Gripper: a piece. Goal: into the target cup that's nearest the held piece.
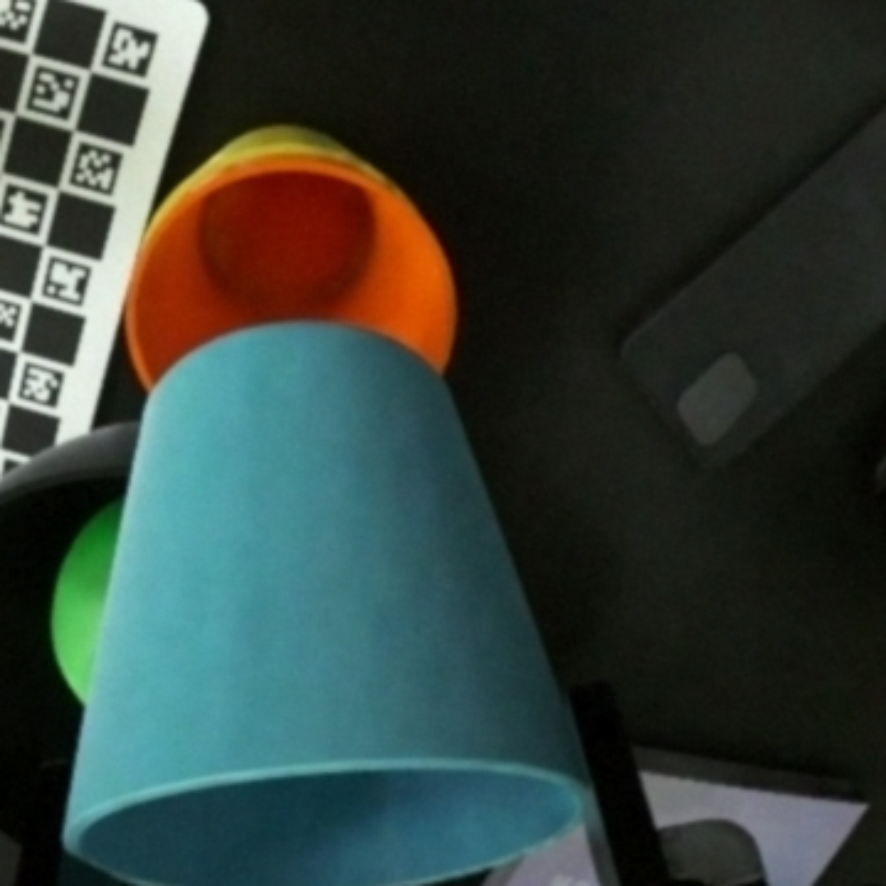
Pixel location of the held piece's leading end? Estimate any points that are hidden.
(298, 421)
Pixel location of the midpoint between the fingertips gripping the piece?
(325, 720)
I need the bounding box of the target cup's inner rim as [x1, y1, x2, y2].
[137, 172, 445, 458]
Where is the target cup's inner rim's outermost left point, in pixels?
(136, 332)
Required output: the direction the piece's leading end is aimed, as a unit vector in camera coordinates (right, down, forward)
[-0.07, -0.75, 0.66]
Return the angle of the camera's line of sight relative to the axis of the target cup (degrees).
22°
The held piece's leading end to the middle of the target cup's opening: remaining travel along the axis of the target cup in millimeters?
50.3 mm
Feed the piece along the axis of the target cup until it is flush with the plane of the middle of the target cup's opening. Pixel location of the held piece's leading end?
(292, 322)
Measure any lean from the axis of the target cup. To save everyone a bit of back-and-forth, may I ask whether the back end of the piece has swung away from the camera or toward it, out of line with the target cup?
Away
